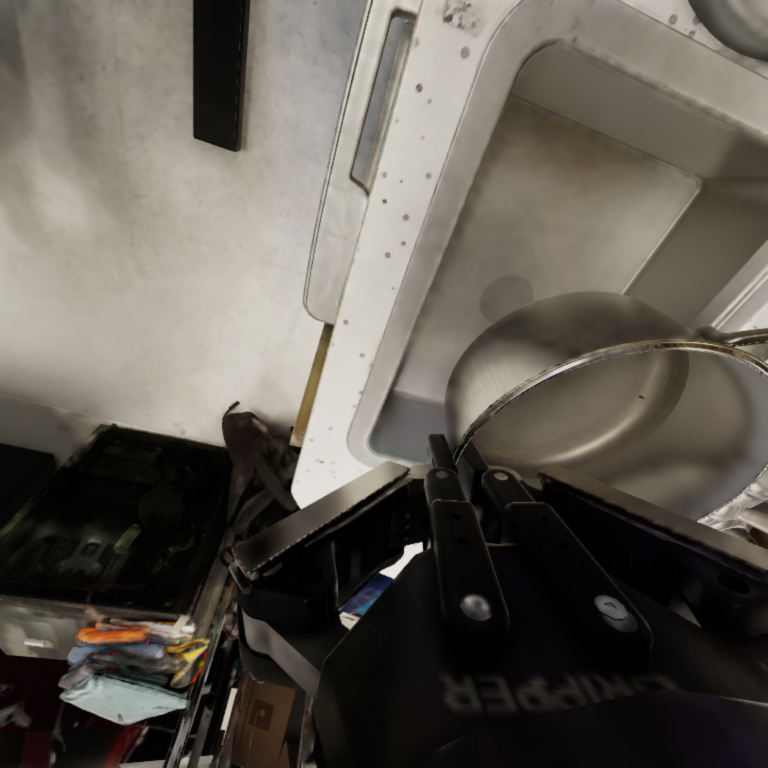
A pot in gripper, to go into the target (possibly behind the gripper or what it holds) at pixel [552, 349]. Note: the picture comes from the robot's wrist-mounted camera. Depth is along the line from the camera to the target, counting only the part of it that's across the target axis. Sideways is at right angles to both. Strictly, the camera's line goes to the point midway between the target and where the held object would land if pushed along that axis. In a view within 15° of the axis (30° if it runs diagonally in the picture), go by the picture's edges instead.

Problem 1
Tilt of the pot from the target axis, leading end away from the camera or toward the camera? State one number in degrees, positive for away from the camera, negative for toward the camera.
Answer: 0
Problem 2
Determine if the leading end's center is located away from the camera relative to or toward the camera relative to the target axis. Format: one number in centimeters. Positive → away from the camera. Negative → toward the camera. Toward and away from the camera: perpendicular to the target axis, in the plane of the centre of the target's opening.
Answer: 0.7
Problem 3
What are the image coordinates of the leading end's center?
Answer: [549, 386]
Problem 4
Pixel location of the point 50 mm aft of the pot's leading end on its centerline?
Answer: [590, 456]
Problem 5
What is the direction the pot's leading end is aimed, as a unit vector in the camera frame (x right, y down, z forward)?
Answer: [0.01, -0.60, 0.80]
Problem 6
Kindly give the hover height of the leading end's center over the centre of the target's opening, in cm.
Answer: 1.8 cm
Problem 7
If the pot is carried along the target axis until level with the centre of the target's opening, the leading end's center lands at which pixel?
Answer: [538, 369]
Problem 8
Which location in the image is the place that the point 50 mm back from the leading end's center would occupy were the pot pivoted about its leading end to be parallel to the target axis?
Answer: [592, 454]
